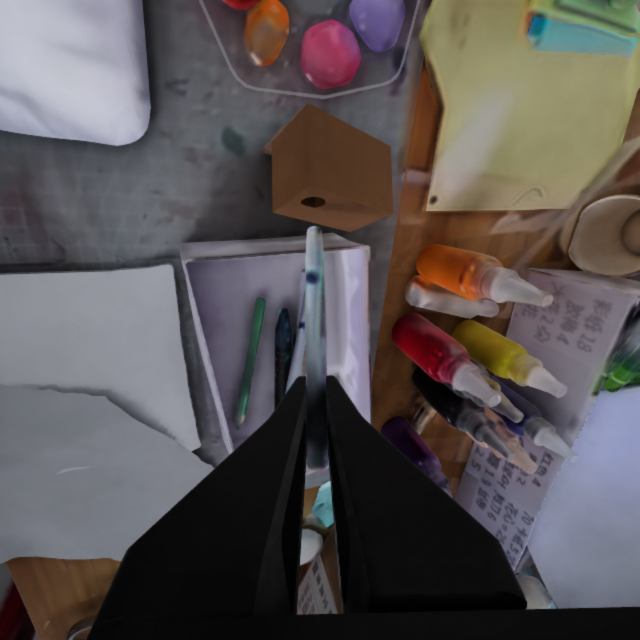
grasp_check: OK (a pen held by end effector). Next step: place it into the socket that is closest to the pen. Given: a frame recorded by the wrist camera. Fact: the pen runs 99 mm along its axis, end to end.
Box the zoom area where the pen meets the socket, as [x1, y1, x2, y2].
[240, 160, 380, 300]
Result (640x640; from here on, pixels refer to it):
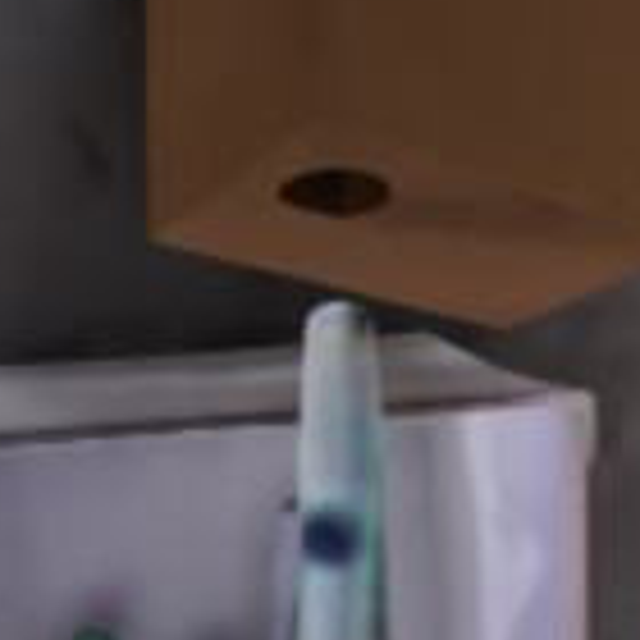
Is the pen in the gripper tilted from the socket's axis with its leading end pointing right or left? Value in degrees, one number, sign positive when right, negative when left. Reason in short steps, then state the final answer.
Leading end at x=338, y=313
30 mm back along its center line: x=344, y=594
If it were straight, that would be at x=346, y=616
The difference has a component of 1.8 px left
At about 10.63 px/mm, that's 1.8 / 10.63 = 0.2 mm
Its tail end leans asin(0.2 / 30) = 0° that way
Final answer: 0
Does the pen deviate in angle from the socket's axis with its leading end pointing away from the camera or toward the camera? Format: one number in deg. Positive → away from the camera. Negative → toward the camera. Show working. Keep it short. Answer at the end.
If it were straight, the pen would be seen about 70° from end-on
It's seen about 56° from end-on
Its tail end leans 70 - 56 = 14° toward the camera, so its leading end points away from the camera
Final answer: 14
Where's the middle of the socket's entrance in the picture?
x=335, y=194
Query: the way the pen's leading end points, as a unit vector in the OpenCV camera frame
[-0.02, -0.95, 0.31]
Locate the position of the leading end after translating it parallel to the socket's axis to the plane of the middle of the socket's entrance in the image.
x=336, y=193
